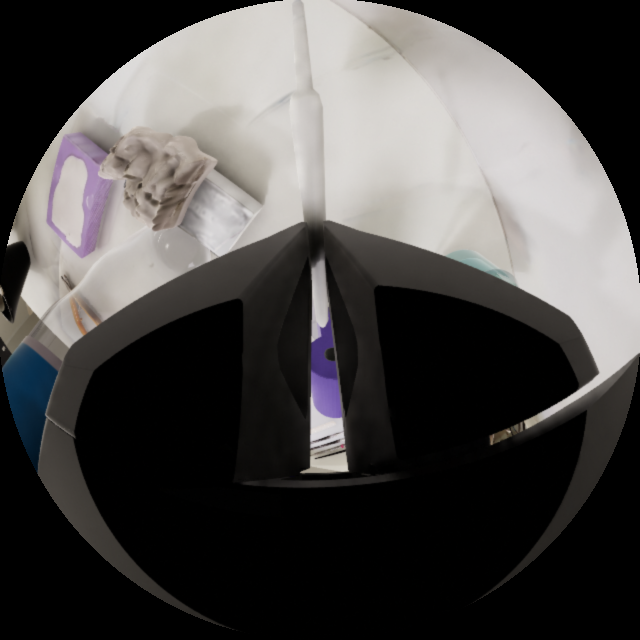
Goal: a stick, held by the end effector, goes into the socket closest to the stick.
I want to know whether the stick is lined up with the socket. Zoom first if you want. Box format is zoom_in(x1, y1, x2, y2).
zoom_in(270, 270, 380, 380)
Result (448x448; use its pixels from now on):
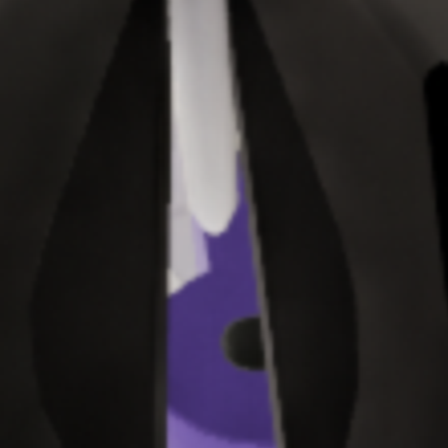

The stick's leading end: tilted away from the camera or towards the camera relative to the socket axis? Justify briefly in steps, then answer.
If it were straight, the stick would be seen about 49° from end-on
It's seen about 45° from end-on
Its rear end leans 49 - 45 = 4° towards the camera, so its leading end points away from the camera
So: Away

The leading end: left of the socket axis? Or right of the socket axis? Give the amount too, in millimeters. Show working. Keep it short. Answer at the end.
Leading end at (214, 226), socket at (266, 341)
Gap along the axis ≈ 19.7 mm
Pushed straight in, it lands at (223, 338)
Its miss has a component of 43.6 px left
Scale that way ≈ 7.58 px/mm
Offset = 43.6 / 7.58 = 5.8 mm
So: 5.8 mm left

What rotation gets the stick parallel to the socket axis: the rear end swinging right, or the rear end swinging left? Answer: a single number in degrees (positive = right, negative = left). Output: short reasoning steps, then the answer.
Leading end at (214, 226)
20 mm back along its center line: (205, 90)
If it were straight, that would be at (204, 81)
The difference has a component of 0.7 px right
At about 9.66 px/mm, that's 0.7 / 9.66 = 0.1 mm
Its rear end leans asin(0.1 / 20) = 0° that way
So: 0
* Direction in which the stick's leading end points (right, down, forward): [0.06, 0.72, 0.69]
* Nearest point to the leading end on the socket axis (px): (264, 229)
